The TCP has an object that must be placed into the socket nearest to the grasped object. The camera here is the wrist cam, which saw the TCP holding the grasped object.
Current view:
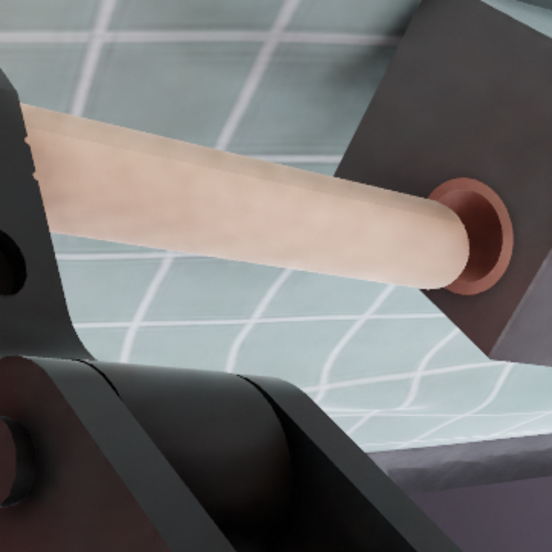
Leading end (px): (434, 245)
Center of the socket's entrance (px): (462, 235)
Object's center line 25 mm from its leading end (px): (349, 228)
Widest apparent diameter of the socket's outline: 94 px
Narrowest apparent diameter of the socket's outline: 76 px
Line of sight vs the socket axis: 41.6°
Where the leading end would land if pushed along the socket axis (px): (464, 250)
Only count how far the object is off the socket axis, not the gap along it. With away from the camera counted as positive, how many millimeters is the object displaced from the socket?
-1 mm
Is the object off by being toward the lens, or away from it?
Toward the lens, 1 mm.
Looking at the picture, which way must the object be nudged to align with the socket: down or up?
Up
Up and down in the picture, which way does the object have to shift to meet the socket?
Up
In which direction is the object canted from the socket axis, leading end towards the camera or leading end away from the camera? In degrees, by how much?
11.7° away
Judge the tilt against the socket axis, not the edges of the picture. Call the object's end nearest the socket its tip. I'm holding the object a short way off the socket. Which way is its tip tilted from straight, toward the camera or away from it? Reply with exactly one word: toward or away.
away
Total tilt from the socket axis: 11.7°
